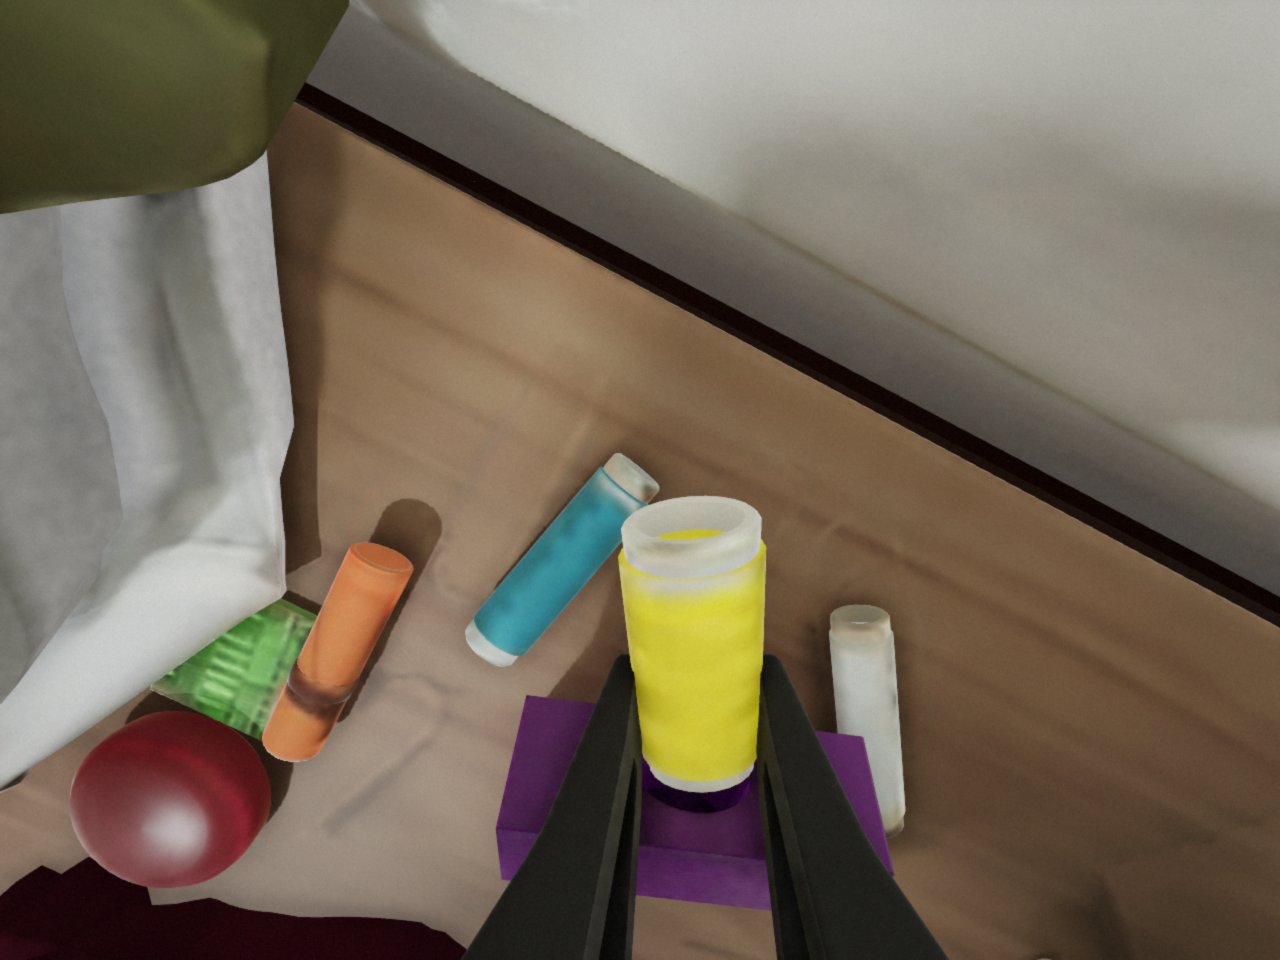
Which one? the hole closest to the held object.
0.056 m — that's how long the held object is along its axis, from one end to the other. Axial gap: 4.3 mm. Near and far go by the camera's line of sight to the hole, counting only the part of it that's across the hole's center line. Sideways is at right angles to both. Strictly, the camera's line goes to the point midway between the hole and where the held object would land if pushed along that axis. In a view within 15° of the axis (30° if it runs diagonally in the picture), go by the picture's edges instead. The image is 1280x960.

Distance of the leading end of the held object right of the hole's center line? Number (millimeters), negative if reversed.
0.7
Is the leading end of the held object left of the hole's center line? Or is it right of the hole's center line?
Right
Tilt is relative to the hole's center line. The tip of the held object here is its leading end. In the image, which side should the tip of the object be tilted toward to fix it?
Left
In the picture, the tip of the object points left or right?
right
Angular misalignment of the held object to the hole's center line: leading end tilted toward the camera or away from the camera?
Toward
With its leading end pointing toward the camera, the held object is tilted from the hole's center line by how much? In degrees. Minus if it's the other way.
2.5
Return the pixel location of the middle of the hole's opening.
(692, 774)
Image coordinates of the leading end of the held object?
(701, 765)
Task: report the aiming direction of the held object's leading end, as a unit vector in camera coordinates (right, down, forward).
[0.09, 0.84, 0.53]
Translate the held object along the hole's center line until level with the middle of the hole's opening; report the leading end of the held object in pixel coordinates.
(696, 774)
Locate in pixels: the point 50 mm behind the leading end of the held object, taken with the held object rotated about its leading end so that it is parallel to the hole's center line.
(774, 594)
